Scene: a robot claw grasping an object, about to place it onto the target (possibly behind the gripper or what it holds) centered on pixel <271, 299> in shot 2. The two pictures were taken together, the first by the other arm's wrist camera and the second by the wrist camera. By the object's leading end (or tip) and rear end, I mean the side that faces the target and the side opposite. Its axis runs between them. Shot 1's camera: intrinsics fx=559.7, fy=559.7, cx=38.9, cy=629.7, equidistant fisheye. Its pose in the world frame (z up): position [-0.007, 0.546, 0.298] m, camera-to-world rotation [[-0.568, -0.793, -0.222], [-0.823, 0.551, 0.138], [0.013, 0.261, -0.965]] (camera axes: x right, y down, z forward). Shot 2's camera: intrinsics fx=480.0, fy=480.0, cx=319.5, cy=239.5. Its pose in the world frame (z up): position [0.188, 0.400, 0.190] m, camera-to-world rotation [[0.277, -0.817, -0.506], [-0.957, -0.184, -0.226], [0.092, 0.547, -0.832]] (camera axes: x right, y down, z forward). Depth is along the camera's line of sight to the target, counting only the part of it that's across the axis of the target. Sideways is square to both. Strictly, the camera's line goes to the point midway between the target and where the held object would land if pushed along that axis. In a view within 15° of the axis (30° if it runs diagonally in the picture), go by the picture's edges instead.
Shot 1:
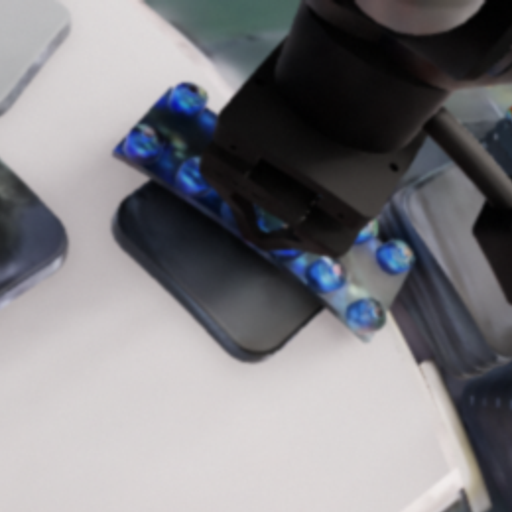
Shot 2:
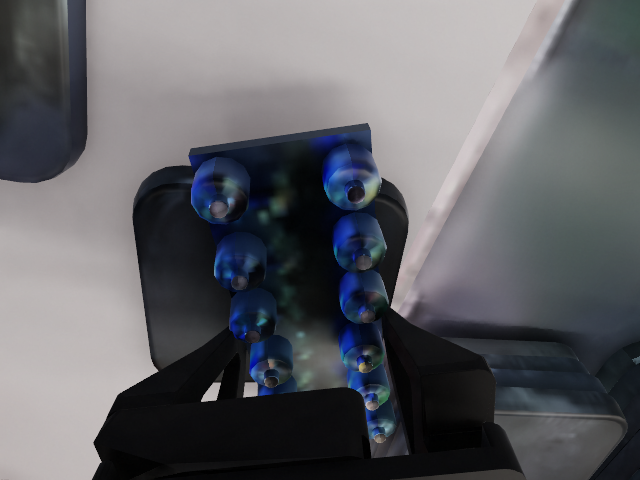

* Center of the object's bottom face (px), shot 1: (272, 208)
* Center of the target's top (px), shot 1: (251, 231)
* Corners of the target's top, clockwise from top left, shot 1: (101, 215), (237, 119), (376, 260), (258, 370)
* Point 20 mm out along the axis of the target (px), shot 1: (264, 217)
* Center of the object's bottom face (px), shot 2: (309, 309)
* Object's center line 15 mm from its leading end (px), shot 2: (312, 334)
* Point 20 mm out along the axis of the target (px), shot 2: (272, 330)
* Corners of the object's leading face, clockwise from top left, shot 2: (190, 148), (367, 122), (384, 410), (273, 426)
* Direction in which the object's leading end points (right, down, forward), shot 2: [-0.09, -0.58, 0.81]
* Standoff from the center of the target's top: 8.9 mm
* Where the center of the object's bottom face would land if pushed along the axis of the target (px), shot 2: (308, 296)
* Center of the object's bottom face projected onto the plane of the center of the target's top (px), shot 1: (266, 214)
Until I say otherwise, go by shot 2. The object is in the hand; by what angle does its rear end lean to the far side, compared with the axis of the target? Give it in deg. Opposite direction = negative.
2
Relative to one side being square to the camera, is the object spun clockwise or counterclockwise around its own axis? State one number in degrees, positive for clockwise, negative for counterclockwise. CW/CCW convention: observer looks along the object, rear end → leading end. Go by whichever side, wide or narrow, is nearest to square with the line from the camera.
-3
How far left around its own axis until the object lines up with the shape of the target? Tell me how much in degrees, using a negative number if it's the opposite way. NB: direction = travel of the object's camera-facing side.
-12
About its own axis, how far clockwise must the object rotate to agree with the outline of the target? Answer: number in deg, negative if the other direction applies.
12
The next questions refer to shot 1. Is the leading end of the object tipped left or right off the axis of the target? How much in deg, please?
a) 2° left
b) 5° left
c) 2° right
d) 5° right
a
